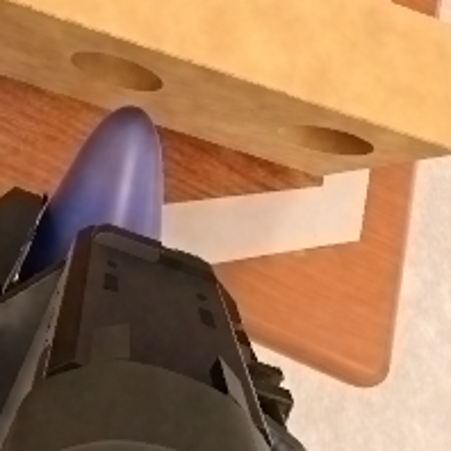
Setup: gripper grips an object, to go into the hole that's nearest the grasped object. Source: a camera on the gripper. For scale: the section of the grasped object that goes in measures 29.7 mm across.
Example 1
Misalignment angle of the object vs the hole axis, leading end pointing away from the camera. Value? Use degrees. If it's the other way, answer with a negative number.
2
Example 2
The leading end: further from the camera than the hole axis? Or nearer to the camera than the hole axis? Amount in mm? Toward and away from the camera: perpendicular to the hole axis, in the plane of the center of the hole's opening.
Can't tell exactly from this view: somewhere between 2.0 mm nearer and 10.0 mm further. A closer look or another angle would help.
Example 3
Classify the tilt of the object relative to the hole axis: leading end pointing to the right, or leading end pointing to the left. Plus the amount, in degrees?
left, 1°
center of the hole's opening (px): (116, 72)
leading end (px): (135, 106)
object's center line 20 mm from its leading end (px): (118, 165)
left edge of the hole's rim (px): (69, 57)
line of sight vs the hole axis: 73°
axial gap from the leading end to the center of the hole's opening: 9.2 mm
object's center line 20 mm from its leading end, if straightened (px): (117, 165)
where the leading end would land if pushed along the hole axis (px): (143, 82)
